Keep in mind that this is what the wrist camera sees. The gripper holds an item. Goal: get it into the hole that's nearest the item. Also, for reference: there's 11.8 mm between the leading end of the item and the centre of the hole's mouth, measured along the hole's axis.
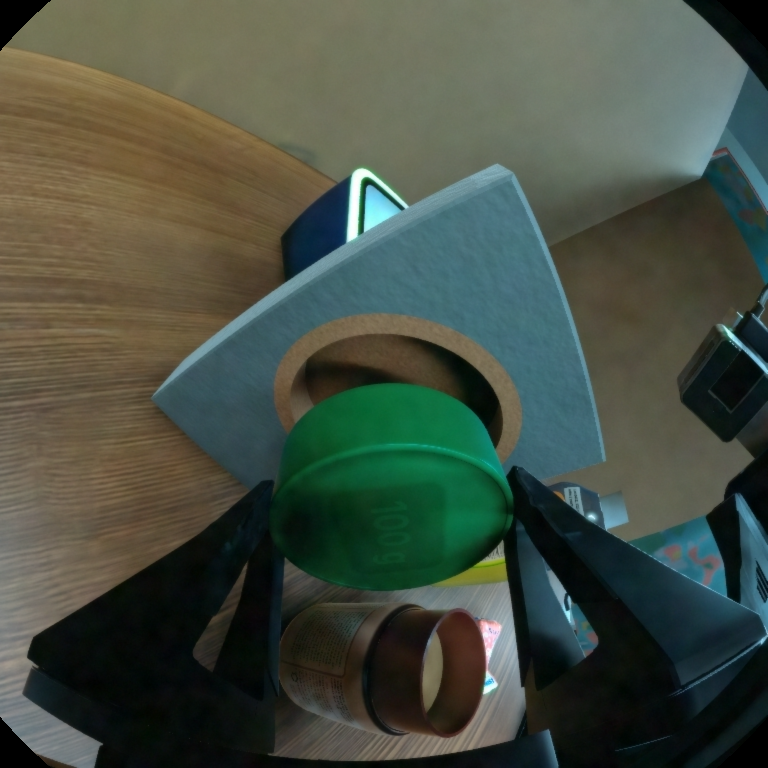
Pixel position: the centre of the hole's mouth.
(392, 427)
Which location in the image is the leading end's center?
(387, 475)
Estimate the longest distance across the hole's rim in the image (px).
215 px
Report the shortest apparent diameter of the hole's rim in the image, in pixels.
150 px
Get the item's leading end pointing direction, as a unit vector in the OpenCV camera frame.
[-0.05, -0.50, 0.86]
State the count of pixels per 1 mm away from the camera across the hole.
2.1
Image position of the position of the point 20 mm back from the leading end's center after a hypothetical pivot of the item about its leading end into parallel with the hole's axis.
(375, 532)
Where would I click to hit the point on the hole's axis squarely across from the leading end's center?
(386, 456)
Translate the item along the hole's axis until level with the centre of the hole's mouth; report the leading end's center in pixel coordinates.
(394, 447)
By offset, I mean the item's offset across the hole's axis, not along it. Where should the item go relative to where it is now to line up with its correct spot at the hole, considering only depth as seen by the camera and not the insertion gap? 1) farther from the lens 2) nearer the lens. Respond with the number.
2
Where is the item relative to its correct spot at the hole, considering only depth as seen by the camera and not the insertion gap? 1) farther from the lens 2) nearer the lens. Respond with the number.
1
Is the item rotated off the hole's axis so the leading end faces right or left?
Left
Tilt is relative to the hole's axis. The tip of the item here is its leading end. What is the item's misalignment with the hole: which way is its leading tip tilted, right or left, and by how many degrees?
Left, 12 degrees
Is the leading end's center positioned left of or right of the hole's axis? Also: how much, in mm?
Right, 1.8 mm
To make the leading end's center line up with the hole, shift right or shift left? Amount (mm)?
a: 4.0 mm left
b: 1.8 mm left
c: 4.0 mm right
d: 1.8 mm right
b
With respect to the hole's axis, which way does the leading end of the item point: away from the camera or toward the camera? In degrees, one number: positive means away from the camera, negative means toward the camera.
12
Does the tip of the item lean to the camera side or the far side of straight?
It leans to the far side, by 12°.
